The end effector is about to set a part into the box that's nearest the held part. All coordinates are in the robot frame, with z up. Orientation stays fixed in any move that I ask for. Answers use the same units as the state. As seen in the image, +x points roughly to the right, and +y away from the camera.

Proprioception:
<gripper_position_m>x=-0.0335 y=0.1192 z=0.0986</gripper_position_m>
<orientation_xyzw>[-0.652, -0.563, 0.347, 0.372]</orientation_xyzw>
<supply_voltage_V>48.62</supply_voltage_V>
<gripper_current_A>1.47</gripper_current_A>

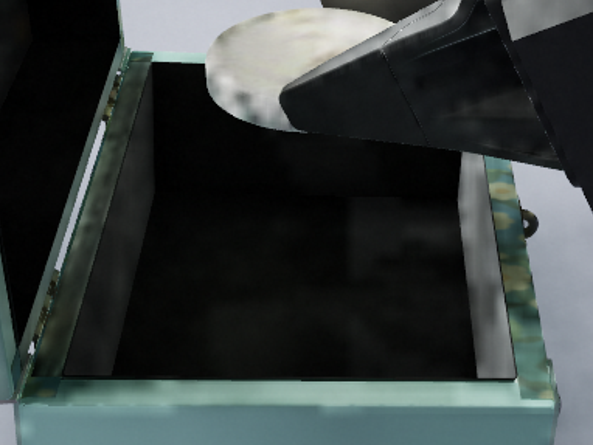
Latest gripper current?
1.47 A
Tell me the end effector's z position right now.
0.0986
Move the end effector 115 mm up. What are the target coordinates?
x=-0.0335 y=0.1192 z=0.2136
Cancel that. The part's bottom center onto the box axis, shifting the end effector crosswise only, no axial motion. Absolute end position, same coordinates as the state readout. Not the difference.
x=-0.0347 y=0.1177 z=0.0986
